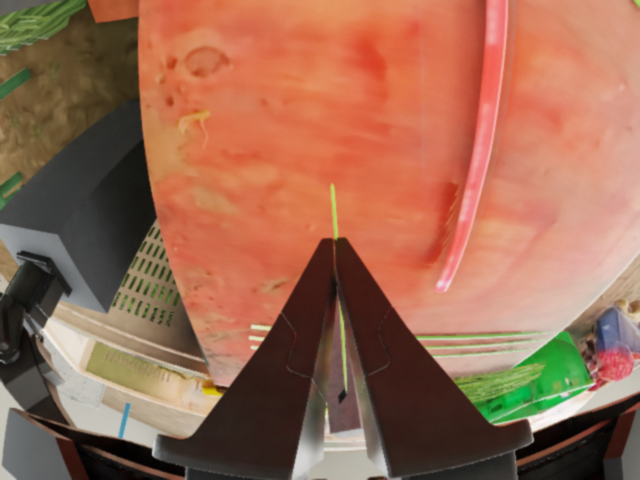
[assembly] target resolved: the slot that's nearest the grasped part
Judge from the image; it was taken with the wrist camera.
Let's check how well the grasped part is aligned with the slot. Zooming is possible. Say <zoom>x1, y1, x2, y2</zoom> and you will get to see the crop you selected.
<zoom>300, 350, 400, 450</zoom>
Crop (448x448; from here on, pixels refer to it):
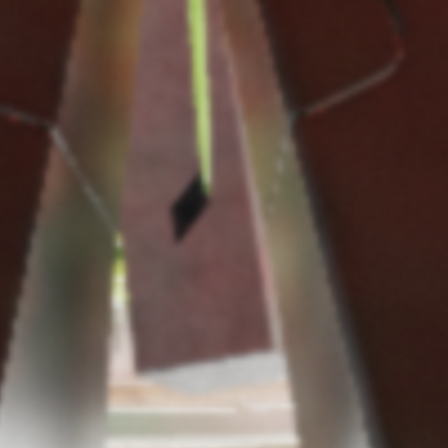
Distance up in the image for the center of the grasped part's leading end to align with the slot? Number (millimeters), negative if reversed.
-0.5
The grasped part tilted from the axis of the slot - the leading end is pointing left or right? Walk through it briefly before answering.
Leading end at x=206, y=194
30 mm back along its center line: x=198, y=41
If it were straight, that would be at x=122, y=120
The difference has a component of 72.1 px right
At about 9.57 px/mm, that's 72.1 / 9.57 = 7.5 mm
Its tail end leans asin(7.5 / 30) = 14° that way, so its leading end points left
Final answer: left
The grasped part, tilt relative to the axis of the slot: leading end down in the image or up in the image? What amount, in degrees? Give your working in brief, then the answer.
Leading end at x=206, y=194
30 mm back along its center line: x=198, y=41
If it were straight, that would be at x=122, y=120
The difference has a component of 76.1 px up in the image
At about 9.01 px/mm, that's 76.1 / 9.01 = 8.4 mm
Its tail end leans asin(8.4 / 30) = 16° that way, so its leading end points down in the image
Final answer: 16° down
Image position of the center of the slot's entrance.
x=190, y=206
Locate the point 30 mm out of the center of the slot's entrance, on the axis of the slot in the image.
x=104, y=136
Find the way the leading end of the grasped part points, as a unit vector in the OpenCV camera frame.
[0.09, 0.88, 0.46]
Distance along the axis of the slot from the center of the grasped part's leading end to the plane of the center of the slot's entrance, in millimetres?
2.7 mm
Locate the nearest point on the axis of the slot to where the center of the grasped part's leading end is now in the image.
x=183, y=200
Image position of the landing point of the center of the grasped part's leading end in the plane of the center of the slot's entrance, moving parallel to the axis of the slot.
x=213, y=199
